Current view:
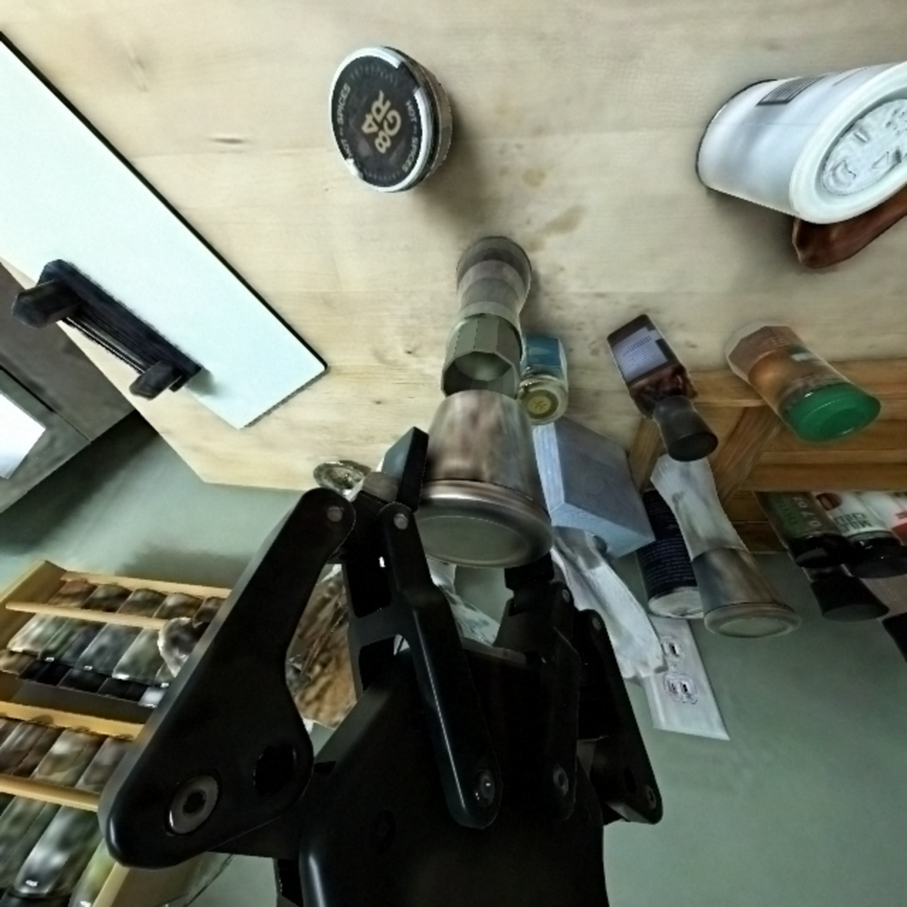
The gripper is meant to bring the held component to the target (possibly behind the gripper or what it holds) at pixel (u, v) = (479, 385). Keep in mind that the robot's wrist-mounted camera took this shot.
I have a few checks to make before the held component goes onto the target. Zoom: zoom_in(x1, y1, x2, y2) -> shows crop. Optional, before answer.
zoom_in(300, 270, 610, 580)
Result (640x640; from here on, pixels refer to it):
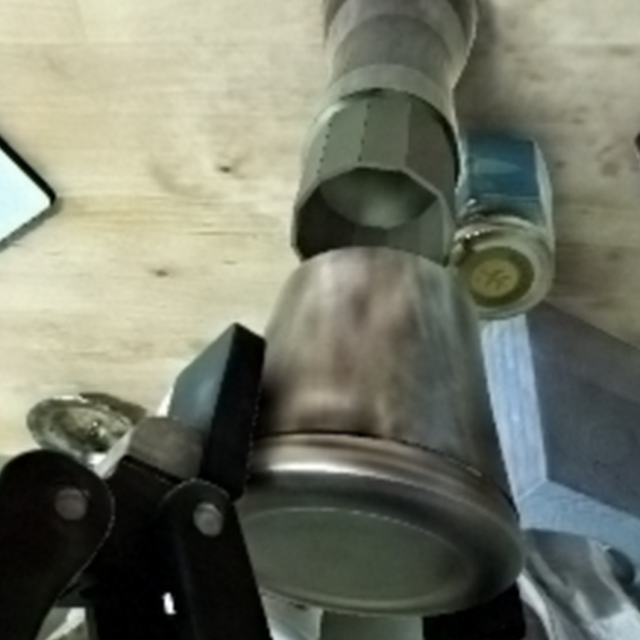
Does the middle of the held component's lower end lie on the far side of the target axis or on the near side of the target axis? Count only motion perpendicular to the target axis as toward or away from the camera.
Far side
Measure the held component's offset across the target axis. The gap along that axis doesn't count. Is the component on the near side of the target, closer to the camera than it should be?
No
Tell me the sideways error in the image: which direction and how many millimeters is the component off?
Right, 3.1 mm
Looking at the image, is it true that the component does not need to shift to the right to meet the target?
Yes
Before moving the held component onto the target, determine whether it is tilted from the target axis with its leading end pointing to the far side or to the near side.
Near side
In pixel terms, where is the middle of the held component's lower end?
[375, 320]
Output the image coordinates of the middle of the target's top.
[371, 238]
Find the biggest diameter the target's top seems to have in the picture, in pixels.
164 px
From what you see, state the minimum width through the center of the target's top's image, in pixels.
139 px
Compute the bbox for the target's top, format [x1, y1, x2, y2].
[291, 162, 454, 301]
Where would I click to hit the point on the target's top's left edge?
[289, 230]
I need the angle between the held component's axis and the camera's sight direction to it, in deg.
48°
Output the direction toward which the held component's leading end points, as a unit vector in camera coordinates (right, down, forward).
[0.14, -0.79, 0.59]
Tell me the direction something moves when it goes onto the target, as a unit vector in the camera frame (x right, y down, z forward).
[0.12, -0.71, 0.69]
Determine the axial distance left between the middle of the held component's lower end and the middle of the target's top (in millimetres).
24.3 mm
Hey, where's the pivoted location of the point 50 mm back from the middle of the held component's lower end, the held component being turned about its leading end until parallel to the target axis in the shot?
[358, 493]
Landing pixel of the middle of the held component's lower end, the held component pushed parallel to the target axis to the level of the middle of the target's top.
[381, 261]
